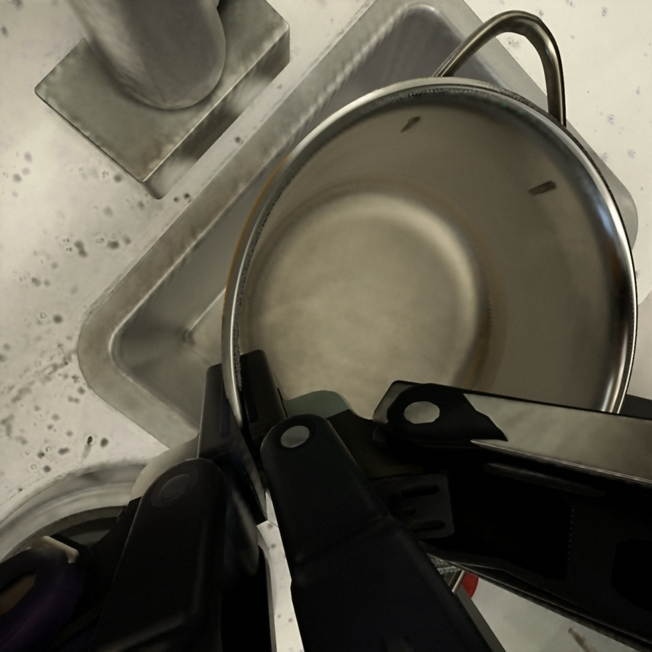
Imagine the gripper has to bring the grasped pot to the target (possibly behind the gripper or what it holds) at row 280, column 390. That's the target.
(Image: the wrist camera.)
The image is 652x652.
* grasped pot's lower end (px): [374, 323]
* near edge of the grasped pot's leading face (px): [255, 338]
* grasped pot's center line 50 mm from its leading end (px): [448, 334]
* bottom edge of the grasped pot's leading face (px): [381, 436]
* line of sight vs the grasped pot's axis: 26°
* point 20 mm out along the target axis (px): [406, 276]
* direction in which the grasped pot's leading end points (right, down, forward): [-0.30, -0.07, 0.95]
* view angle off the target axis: 20°
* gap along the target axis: 14.1 mm
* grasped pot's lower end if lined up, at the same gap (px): [401, 277]
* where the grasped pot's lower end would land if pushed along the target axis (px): [365, 322]
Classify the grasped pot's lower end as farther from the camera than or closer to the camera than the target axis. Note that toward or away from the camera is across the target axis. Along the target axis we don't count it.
closer
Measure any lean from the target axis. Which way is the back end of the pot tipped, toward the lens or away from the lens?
Away from the lens
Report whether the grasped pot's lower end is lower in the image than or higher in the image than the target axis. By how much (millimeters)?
lower, 19.5 mm
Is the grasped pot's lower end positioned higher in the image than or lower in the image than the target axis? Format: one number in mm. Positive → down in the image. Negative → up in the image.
19.5
